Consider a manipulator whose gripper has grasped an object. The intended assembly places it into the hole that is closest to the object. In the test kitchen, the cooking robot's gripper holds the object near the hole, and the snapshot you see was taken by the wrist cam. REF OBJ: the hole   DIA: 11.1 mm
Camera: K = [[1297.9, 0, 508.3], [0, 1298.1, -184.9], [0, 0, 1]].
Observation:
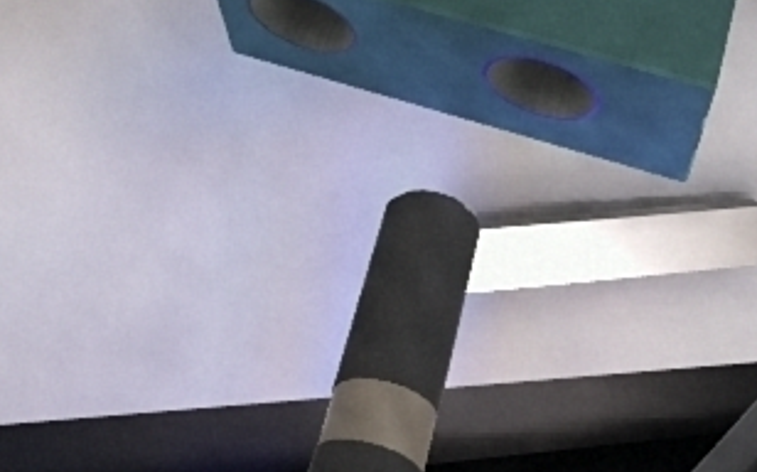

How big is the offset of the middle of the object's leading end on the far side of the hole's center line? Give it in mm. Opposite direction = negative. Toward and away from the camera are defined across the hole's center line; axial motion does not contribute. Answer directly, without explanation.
2.1
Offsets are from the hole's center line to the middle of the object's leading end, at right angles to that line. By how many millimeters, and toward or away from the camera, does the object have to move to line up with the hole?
2.1 mm toward the camera.
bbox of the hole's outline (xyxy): [487, 58, 595, 117]
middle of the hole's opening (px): (541, 88)
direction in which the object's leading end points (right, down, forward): [0.19, -0.65, 0.73]
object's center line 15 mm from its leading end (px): (394, 368)
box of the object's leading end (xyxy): [387, 186, 481, 241]
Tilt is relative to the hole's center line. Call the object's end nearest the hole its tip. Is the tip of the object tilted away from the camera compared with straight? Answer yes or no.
yes
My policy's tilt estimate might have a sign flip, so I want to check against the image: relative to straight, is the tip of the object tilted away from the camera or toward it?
The tip is tilted away from the camera.
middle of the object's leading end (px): (434, 214)
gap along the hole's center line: 14.7 mm
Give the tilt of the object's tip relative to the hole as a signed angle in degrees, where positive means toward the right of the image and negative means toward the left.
-4°
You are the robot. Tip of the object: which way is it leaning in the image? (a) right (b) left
b
